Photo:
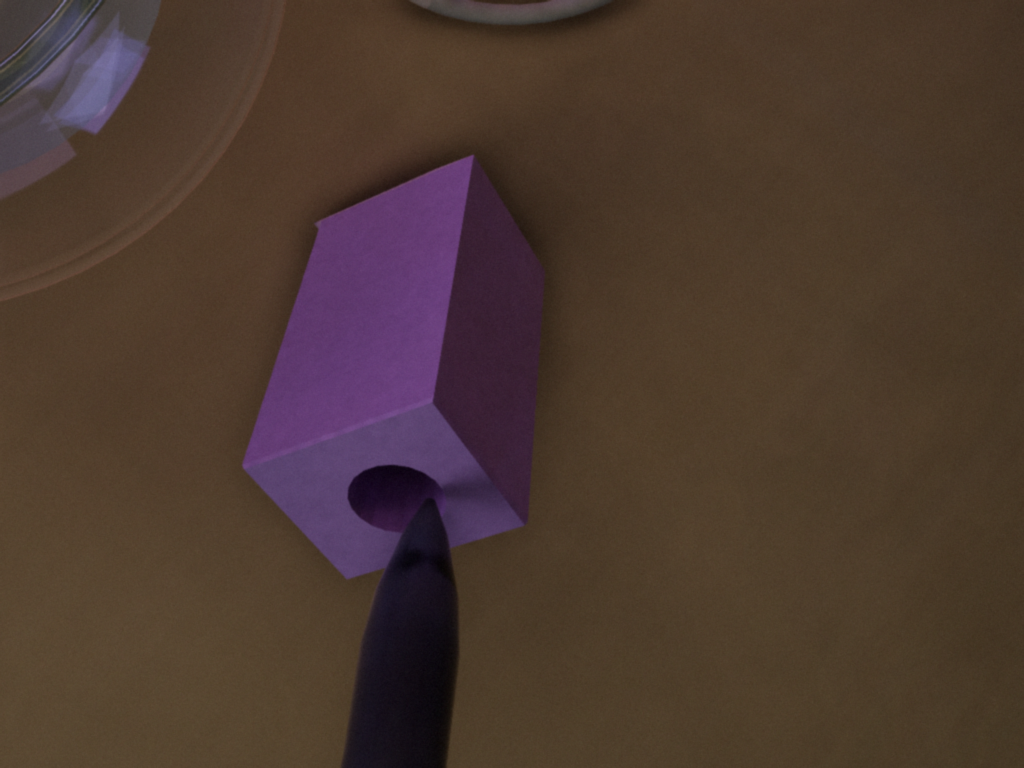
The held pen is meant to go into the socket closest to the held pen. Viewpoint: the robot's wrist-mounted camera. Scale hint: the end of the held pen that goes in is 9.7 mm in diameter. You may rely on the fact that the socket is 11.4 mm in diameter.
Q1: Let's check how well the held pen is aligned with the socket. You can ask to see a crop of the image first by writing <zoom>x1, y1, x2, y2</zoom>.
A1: <zoom>280, 388, 660, 768</zoom>
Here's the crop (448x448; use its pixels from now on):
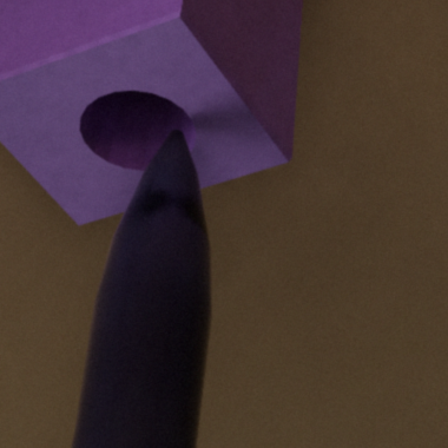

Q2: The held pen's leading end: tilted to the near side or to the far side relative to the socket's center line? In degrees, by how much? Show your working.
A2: If it were straight, the held pen would be seen about 48° from end-on
It's seen about 40° from end-on
Its rear end leans 48 - 40 = 8° to the near side, so its leading end points to the far side
Final answer: Far side, 8 deg

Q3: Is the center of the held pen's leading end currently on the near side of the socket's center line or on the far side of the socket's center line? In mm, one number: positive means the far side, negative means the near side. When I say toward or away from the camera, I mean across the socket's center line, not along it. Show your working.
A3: Leading end at [176, 135], socket at [137, 131]
Gap along the axis ≈ 1.7 mm
Pushed straight in, it lands at [178, 122]
Its miss has a component of 15.6 px to the near side
Scale that way ≈ 6.92 px/mm
Offset = 15.6 / 6.92 = 2.3 mm
Final answer: -2.3
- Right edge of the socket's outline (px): [196, 141]
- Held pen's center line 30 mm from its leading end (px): [143, 381]
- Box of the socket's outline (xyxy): [80, 90, 195, 170]
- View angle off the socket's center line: 48 deg
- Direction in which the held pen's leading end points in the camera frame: [0.03, -0.56, 0.83]
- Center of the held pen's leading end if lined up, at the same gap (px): [135, 144]
